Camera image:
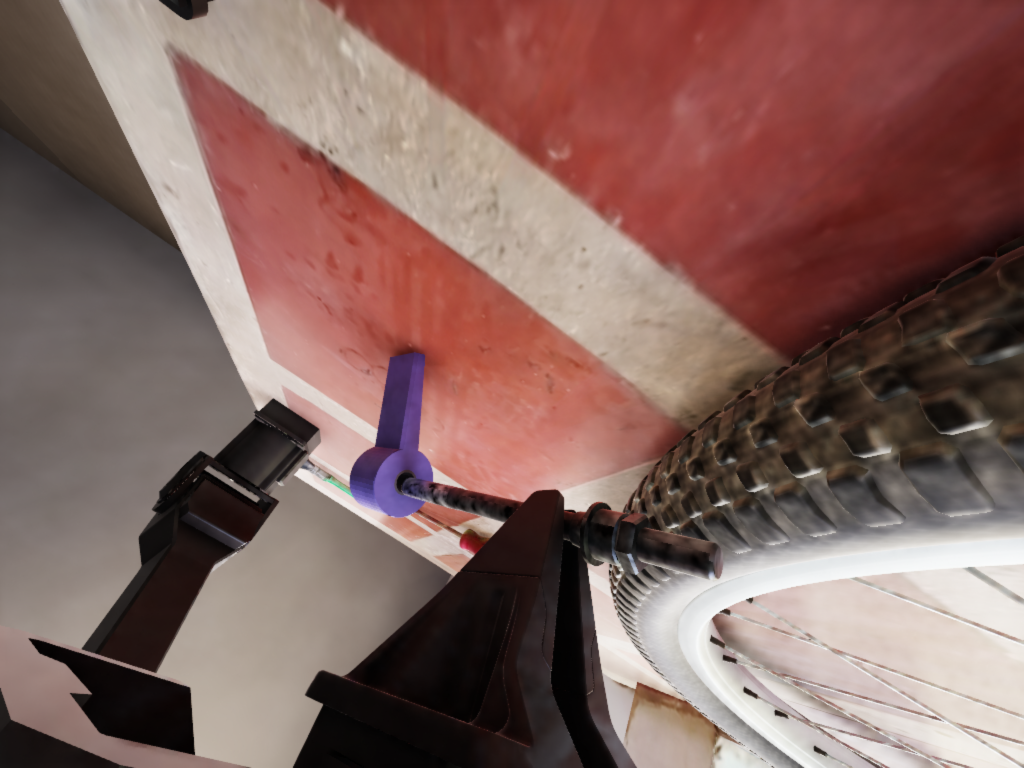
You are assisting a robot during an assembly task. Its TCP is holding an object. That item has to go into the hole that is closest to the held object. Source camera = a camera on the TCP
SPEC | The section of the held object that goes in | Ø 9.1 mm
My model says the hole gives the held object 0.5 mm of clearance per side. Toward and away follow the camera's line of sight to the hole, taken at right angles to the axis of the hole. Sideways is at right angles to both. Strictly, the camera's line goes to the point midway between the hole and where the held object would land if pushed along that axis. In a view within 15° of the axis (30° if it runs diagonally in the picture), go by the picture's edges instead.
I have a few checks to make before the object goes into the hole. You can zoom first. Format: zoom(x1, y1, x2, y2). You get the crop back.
zoom(360, 430, 460, 530)
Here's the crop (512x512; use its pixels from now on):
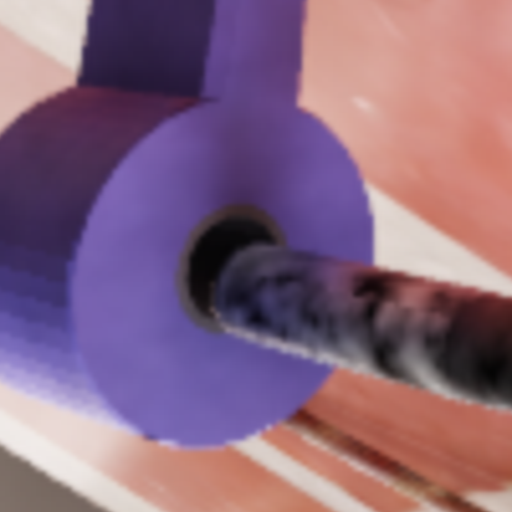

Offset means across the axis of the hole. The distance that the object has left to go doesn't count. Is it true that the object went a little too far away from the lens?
Yes

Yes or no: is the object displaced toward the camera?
No

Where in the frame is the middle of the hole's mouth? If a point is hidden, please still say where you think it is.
(233, 268)

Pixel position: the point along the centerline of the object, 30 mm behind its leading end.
(432, 334)

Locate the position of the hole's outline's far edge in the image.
(276, 278)

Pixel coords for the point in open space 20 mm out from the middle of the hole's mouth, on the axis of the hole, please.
(351, 295)

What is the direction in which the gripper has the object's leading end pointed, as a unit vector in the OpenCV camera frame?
[-0.73, 0.05, 0.69]

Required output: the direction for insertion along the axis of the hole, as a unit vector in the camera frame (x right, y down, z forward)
[-0.73, 0.05, 0.68]

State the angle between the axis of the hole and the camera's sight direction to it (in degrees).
33 degrees

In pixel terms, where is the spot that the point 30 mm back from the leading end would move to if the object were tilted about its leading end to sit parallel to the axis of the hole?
(434, 332)

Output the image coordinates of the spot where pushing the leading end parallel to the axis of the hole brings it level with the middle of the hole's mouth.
(241, 287)
